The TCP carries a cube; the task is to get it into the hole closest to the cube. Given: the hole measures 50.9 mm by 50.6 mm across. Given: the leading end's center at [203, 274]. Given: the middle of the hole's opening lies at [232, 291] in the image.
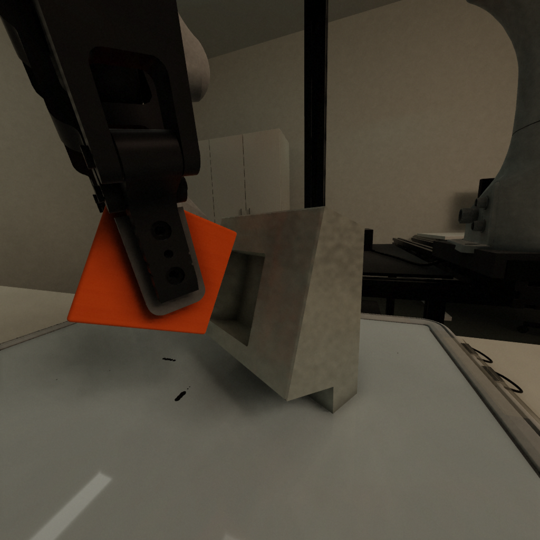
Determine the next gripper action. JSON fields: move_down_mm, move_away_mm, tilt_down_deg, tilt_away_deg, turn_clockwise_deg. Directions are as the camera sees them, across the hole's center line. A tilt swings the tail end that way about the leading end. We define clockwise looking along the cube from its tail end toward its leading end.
{"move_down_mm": 7.5, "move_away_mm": 2.9, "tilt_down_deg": 7, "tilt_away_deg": -1, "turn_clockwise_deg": -2}
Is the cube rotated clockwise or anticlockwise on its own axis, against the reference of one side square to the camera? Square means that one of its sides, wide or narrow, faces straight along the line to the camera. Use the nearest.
Clockwise
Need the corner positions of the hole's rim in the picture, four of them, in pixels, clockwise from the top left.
[221, 248], [265, 253], [247, 347], [208, 319]
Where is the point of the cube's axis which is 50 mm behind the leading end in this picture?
[92, 245]
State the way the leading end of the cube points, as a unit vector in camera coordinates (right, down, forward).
[0.75, 0.26, 0.61]
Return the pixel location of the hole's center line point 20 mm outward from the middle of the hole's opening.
[202, 288]
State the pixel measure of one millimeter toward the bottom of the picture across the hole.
1.6
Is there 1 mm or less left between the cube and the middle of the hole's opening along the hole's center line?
No
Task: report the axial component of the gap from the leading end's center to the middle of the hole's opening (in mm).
21.9 mm
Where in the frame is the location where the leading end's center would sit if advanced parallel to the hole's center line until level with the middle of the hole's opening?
[237, 279]
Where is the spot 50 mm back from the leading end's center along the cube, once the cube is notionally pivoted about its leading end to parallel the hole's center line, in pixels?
[88, 258]
